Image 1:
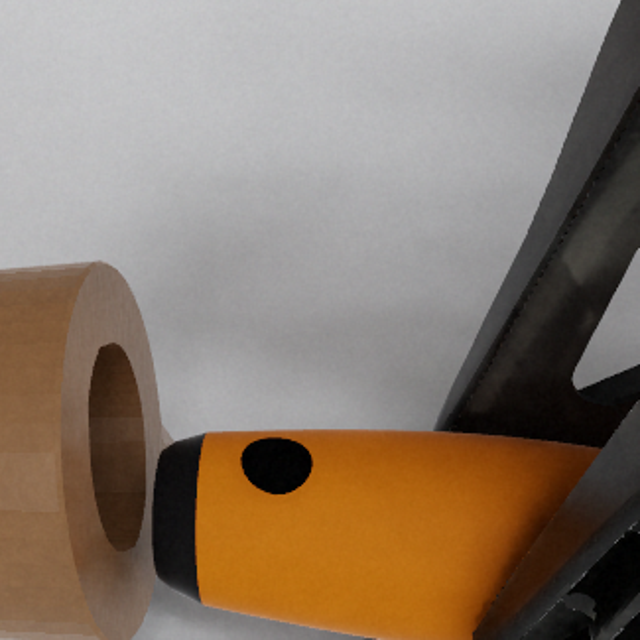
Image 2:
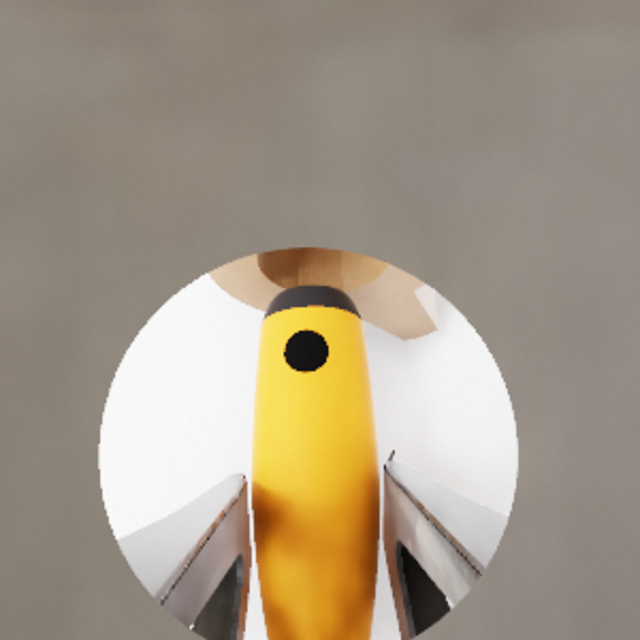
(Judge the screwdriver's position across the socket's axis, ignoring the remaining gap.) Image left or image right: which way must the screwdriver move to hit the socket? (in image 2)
Image right
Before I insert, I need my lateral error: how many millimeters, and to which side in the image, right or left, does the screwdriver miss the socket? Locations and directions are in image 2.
3 mm, left
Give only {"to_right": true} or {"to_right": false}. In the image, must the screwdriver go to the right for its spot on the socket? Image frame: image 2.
{"to_right": true}
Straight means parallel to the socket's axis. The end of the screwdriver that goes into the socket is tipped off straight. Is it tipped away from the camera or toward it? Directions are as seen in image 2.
toward
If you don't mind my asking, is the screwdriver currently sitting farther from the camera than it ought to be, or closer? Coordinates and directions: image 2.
farther
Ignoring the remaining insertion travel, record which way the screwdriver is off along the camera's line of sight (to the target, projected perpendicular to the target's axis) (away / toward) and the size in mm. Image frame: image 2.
Away, 10 mm
